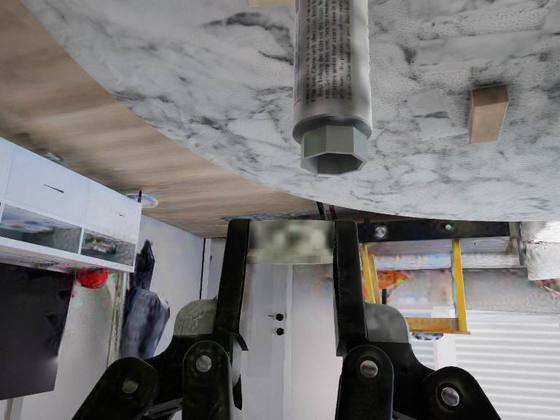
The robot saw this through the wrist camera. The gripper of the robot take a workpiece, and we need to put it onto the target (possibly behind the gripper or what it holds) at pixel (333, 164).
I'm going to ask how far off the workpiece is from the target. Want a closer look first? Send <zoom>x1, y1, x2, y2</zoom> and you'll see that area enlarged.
<zoom>150, 100, 390, 340</zoom>
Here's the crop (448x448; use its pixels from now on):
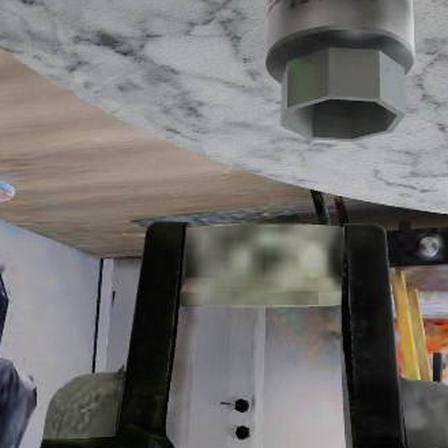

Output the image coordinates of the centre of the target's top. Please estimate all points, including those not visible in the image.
(341, 120)

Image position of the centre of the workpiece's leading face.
(263, 228)

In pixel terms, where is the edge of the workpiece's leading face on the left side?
(181, 228)

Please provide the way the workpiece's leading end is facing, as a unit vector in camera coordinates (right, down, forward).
[0.00, -1.00, 0.09]

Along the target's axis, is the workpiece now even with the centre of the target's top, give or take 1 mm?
no

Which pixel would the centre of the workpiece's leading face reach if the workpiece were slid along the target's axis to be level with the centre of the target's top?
(266, 105)

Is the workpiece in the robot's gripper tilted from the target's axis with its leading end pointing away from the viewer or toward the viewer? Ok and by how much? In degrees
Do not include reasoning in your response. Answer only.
toward, 10°

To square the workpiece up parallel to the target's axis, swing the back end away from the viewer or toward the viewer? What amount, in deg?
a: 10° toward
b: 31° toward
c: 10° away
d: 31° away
a

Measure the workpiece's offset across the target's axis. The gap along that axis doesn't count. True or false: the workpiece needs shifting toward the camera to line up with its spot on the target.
False

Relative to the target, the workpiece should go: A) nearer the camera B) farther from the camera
B

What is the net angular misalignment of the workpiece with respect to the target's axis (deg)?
10°
